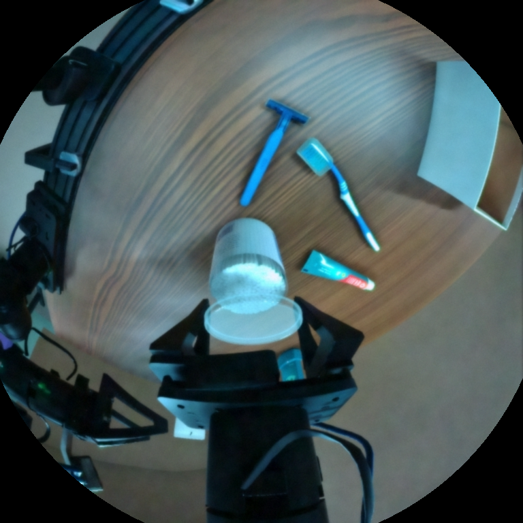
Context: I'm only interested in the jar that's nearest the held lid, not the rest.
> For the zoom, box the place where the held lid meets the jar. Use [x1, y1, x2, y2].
[170, 180, 340, 350]
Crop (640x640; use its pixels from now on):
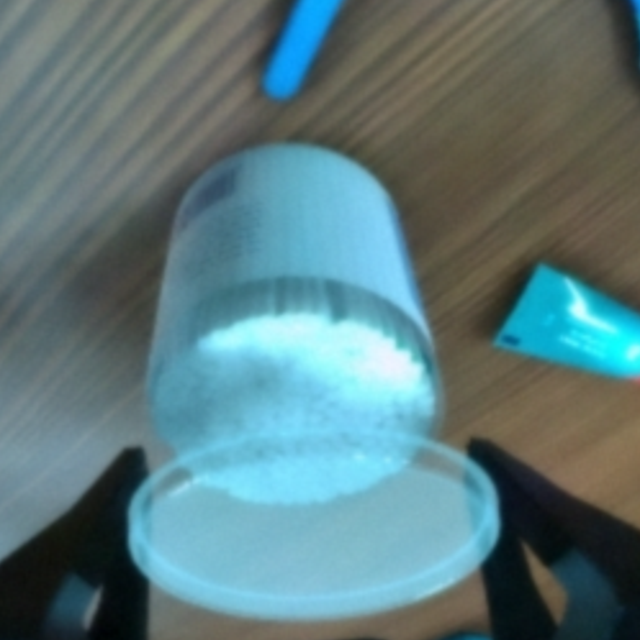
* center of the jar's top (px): (294, 423)
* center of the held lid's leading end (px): (314, 530)
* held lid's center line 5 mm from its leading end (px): (315, 550)
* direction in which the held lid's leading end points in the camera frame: [-0.07, -0.71, 0.70]
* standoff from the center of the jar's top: 32.1 mm
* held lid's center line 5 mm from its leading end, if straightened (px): (315, 549)
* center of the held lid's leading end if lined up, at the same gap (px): (300, 531)
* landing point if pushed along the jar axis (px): (306, 423)

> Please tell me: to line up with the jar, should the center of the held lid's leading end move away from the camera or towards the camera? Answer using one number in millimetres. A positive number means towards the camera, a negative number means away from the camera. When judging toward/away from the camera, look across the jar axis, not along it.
+0.2

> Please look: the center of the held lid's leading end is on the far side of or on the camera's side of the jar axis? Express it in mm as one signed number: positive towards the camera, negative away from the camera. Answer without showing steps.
-0.2

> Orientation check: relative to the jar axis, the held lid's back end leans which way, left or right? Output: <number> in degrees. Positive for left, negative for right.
+1

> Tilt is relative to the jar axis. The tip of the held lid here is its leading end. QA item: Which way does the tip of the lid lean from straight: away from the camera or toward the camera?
The tip leans 6° toward the camera.

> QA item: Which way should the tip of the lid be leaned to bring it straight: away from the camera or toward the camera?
The tip should be leaned 6° away from the camera.
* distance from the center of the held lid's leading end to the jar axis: 2.9 mm
